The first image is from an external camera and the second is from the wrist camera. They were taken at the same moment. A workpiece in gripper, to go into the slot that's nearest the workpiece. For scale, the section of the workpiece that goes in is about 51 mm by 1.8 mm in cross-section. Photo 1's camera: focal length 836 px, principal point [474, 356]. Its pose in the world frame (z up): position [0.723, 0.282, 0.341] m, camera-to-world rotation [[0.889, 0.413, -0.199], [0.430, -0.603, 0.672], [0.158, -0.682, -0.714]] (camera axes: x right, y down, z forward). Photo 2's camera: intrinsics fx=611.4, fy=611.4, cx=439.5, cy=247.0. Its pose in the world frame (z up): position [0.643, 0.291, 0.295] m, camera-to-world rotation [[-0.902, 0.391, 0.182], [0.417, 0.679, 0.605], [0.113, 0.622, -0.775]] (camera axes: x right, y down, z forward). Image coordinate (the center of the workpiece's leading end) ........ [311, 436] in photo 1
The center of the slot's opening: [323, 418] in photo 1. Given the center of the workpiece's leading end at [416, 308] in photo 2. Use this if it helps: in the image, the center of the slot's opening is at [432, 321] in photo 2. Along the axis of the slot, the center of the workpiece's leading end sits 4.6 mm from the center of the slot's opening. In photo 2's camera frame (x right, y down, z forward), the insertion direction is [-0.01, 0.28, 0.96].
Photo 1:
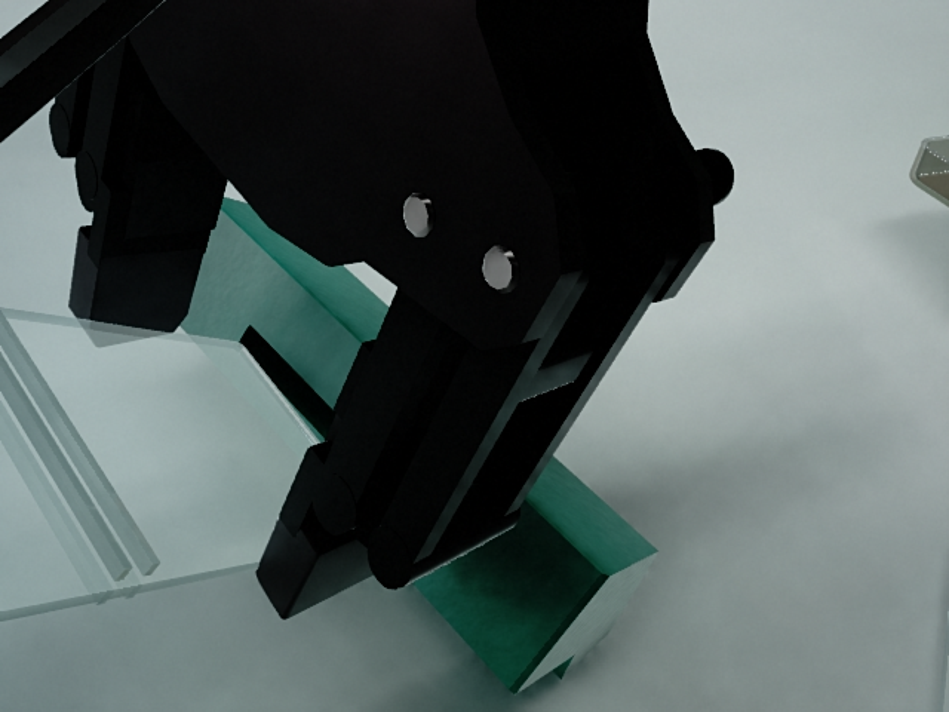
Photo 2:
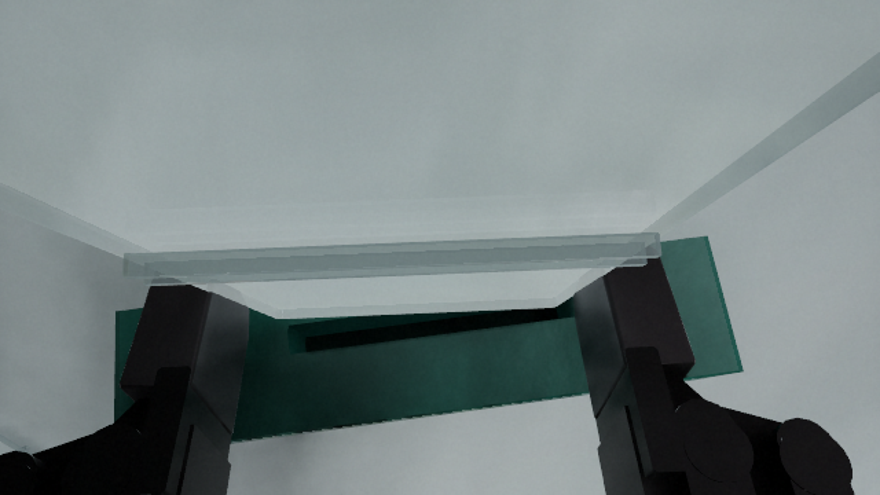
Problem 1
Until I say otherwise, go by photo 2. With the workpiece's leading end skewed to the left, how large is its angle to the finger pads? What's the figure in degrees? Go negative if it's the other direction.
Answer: 0
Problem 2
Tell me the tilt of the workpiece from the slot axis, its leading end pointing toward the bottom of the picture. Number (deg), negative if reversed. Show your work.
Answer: Leading end at [416, 308]
50 mm back along its center line: [397, 250]
If it were straight, that would be at [401, 222]
The difference has a component of 28.3 px toward the bottom of the picture
At about 9.21 px/mm, that's 28.3 / 9.21 = 3.1 mm
Its back end leans asin(3.1 / 50) = 4° that way, so its leading end points toward the top of the picture
Answer: -4
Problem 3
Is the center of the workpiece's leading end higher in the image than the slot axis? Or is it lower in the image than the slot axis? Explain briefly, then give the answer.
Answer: Leading end at [416, 308], slot at [432, 321]
Gap along the axis ≈ 4.6 mm
Pushed straight in, it lands at [417, 313]
Its miss has a component of 7.9 px toward the top of the picture
Scale that way ≈ 5.22 px/mm
Offset = 7.9 / 5.22 = 1.5 mm
Answer: higher
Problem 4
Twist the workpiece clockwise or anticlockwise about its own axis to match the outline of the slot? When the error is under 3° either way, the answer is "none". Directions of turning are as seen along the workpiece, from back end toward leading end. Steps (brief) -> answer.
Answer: Across its leading end, its midline runs from [277, 314] to [555, 303]
Matched to the slot, that would run from [277, 327] to [553, 290]
So it's rolled about 5° clockwise
Answer: anticlockwise
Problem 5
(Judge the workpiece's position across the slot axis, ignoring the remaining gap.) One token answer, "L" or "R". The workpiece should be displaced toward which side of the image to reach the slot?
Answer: R
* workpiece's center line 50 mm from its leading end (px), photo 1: [74, 435]
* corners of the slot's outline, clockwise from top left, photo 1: [249, 323], [424, 504], [408, 527], [236, 345]
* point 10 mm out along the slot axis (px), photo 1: [287, 419]
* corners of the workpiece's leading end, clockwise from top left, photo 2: [277, 309], [554, 298], [555, 308], [277, 319]
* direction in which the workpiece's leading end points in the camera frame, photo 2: [0.00, 0.22, 0.98]
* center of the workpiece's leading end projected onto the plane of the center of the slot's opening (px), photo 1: [327, 435]
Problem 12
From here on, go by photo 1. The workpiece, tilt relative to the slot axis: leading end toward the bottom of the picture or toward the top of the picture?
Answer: down
